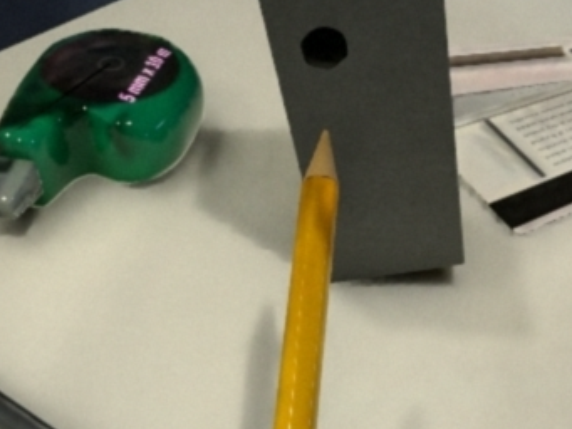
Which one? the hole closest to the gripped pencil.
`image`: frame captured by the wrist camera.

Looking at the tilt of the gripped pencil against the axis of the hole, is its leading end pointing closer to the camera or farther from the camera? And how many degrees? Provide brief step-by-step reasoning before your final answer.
Leading end at (325, 130)
50 mm back along its center line: (303, 351)
If it were straight, that would be at (335, 311)
The difference has a component of 44.8 px farther from the camera
At about 3.99 px/mm, that's 44.8 / 3.99 = 11.2 mm
Its back end leans asin(11.2 / 50) = 13° that way, so its leading end points closer to the camera
Final answer: 13° closer
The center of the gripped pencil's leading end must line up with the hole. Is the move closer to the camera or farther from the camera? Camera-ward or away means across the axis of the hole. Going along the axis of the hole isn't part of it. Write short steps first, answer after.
Leading end at (325, 130), hole at (324, 48)
Gap along the axis ≈ 27.1 mm
Pushed straight in, it lands at (321, 56)
Its miss has a component of 7.6 px farther from the camera
Scale that way ≈ 4.19 px/mm
Offset = 7.6 / 4.19 = 1.8 mm
Final answer: Closer
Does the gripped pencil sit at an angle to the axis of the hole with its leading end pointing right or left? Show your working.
Leading end at (325, 130)
50 mm back along its center line: (303, 351)
If it were straight, that would be at (335, 311)
The difference has a component of 36.2 px left
At about 5.89 px/mm, that's 36.2 / 5.89 = 6.1 mm
Its back end leans asin(6.1 / 50) = 7° that way, so its leading end points right
Final answer: Right
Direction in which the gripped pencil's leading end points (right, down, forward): [0.07, -0.89, 0.45]
